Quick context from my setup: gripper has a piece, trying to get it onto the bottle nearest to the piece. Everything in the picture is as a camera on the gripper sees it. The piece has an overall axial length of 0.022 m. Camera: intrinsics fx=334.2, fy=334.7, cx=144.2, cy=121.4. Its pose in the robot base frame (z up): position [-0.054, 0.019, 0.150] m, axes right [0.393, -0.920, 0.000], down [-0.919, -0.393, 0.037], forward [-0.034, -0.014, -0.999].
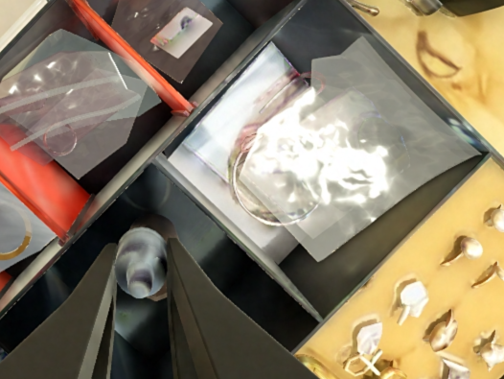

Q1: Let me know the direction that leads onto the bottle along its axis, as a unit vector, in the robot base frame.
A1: [0.00, 0.00, -1.00]
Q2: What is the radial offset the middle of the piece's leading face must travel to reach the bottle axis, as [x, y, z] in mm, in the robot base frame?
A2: [-7.6, -8.1, 0.0]
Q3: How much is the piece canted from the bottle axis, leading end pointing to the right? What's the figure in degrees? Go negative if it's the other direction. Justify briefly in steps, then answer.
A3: Leading end at (142, 252)
20 mm back along its center line: (140, 284)
If it were straight, that would be at (142, 284)
The difference has a component of 1.6 px to the left
At about 3.79 px/mm, that's 1.6 / 3.79 = 0.4 mm
Its tail end leans asin(0.4 / 20) = 1° that way, so its leading end points to the right
Answer: 1
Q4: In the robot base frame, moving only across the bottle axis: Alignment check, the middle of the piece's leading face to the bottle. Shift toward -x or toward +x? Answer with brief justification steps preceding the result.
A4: Move to the right ≈ 4.2 mm, along [0.42, -0.91, 0.00]
Move away from the viewer ≈ 10.3 mm, along [-0.91, -0.42, 0.00]
x: 4.2 × 0.42 + 10.3 × -0.91 = -7.6 mm
Answer: -x
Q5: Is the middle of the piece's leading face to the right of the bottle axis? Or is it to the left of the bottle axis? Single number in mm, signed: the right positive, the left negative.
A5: -4.2
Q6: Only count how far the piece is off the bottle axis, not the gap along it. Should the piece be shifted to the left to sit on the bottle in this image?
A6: No
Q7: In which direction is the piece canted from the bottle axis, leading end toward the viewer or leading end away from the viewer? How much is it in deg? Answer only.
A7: 0°
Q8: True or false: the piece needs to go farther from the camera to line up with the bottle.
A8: True
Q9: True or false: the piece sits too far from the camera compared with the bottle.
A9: False
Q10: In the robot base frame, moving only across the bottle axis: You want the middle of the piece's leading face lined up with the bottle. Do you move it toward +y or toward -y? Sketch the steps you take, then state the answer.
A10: Move to the right ≈ 4.2 mm, along [0.42, -0.91, 0.00]
Move away from the viewer ≈ 10.3 mm, along [-0.91, -0.42, 0.00]
y: 4.2 × -0.91 + 10.3 × -0.42 = -8.1 mm
Answer: -y
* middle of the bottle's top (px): (156, 281)
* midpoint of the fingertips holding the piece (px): (141, 256)
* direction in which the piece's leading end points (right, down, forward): [0.02, -0.04, 1.00]
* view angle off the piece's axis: 23°
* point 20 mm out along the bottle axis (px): (158, 320)
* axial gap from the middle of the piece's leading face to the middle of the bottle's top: 0.9 mm
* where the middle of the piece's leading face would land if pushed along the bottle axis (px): (142, 251)
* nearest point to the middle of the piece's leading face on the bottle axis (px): (156, 283)
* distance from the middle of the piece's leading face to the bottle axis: 11.1 mm
